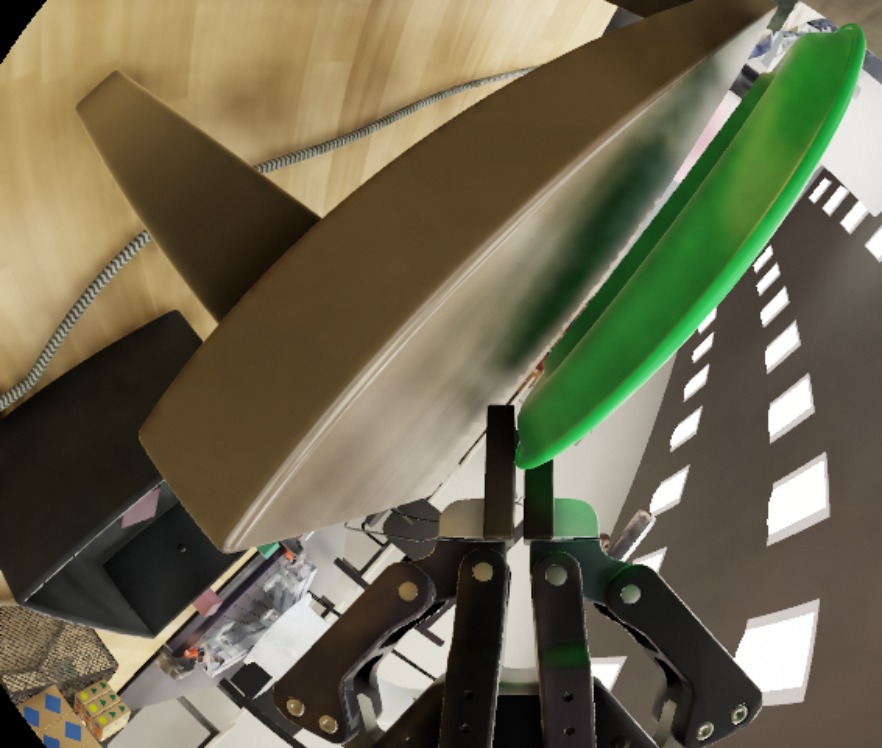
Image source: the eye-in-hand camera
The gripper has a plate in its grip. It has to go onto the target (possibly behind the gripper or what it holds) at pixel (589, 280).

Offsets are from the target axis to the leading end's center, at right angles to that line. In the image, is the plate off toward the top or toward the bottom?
Top
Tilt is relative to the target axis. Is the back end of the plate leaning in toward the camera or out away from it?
away
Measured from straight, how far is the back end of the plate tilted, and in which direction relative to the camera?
2°, away from the camera
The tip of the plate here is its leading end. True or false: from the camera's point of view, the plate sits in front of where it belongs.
True
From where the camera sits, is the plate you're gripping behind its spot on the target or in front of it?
In front
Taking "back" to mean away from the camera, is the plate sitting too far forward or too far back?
too far forward
